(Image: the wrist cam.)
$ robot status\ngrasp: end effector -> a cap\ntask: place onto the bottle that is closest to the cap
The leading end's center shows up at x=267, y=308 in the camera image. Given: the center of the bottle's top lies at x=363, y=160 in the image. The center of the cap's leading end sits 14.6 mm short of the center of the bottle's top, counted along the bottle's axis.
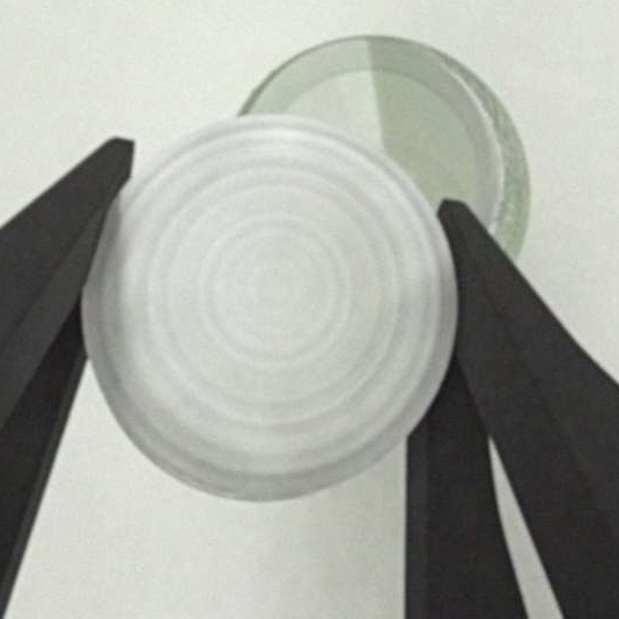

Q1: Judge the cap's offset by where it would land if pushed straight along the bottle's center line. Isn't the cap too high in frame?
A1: No

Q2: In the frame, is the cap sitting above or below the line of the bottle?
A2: Below

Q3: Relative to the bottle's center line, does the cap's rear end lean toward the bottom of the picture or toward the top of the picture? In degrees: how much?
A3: 10° up

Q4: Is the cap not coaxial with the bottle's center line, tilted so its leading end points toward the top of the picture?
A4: no

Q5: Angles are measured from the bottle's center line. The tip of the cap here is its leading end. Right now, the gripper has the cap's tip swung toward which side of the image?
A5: Left

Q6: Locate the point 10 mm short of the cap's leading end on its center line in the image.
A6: x=273, y=292

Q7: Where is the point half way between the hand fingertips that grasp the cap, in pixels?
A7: x=282, y=204

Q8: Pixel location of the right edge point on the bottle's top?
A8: x=491, y=159

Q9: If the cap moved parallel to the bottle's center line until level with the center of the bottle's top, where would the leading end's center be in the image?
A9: x=282, y=305

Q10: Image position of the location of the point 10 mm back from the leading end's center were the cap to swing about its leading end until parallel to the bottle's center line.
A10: x=254, y=310

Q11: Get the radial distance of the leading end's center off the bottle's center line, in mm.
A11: 22.0
